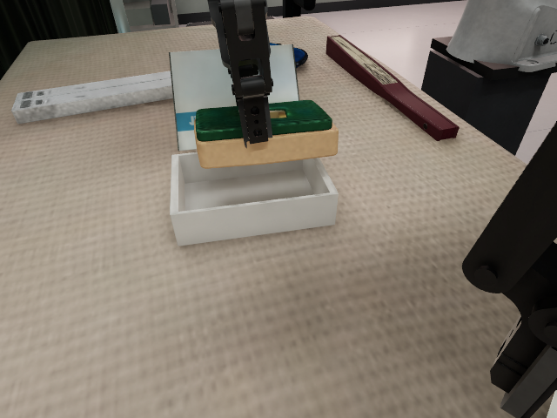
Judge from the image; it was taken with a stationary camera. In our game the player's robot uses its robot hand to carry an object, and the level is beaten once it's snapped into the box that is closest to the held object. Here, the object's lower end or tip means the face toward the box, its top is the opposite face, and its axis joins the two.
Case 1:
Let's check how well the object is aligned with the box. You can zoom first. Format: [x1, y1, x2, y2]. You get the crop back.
[100, 0, 390, 290]
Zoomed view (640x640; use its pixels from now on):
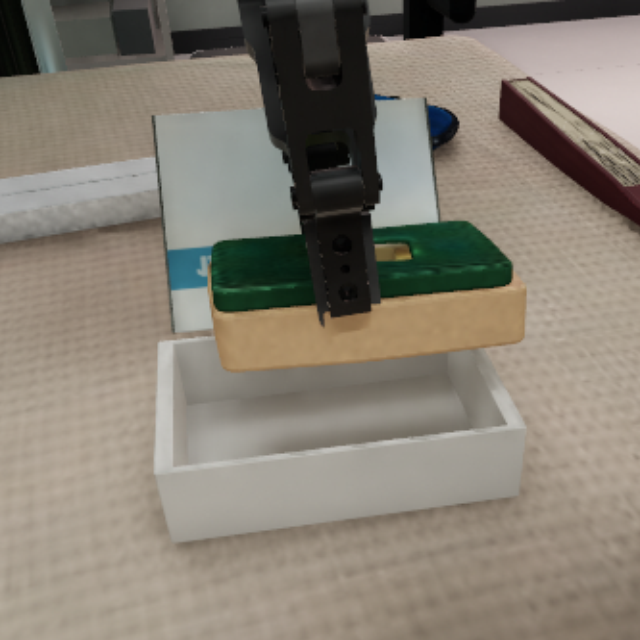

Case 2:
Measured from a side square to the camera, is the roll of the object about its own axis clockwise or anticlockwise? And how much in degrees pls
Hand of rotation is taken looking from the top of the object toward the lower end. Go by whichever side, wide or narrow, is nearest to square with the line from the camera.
Anticlockwise, 6°

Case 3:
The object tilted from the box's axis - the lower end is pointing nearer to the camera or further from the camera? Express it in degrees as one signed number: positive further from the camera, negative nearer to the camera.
-9

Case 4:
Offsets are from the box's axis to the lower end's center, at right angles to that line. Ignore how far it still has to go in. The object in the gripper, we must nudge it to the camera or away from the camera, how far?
To the camera, 4.0 mm.

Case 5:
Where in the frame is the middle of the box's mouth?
(329, 379)

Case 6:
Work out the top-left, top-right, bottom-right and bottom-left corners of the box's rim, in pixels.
(176, 340), (454, 312), (507, 425), (171, 466)

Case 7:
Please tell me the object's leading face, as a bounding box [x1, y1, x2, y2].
[211, 285, 530, 379]

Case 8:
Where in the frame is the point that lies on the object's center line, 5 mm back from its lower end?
(361, 315)

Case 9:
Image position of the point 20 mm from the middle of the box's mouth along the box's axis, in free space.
(326, 336)

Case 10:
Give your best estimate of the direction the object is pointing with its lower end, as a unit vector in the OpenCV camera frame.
[0.04, 0.86, 0.51]

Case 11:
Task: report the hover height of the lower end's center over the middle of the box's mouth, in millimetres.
21.1 mm

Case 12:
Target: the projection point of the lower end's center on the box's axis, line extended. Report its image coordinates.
(326, 334)

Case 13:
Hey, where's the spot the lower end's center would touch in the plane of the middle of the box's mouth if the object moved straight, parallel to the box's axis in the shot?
(363, 372)
